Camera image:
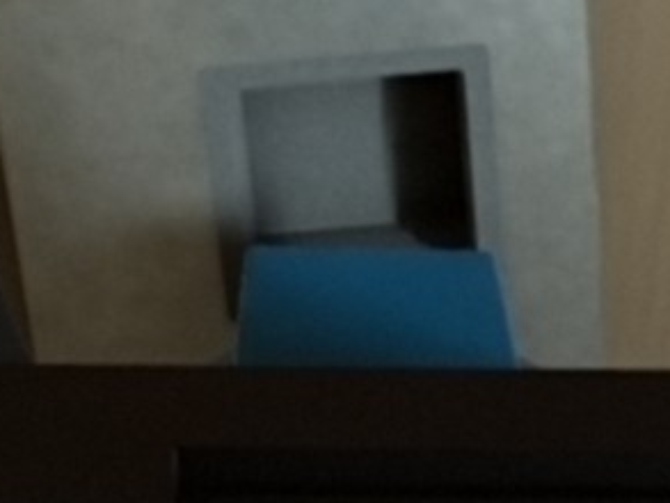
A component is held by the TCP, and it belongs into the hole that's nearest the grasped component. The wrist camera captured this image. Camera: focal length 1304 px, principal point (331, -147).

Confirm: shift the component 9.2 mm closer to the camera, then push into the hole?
Not yet. Turn the component 6.6° counterclockwise, as seen from its back end. Then make that move, and push it straight in.
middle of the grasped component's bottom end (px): (367, 352)
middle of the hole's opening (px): (354, 186)
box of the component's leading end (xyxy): [245, 242, 496, 457]
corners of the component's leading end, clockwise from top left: (246, 242), (496, 247), (483, 457), (245, 452)
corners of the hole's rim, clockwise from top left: (224, 89), (464, 68), (480, 280), (250, 300)
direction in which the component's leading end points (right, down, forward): [0.00, -0.25, 0.97]
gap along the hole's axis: 24.4 mm
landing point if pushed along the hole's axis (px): (362, 245)
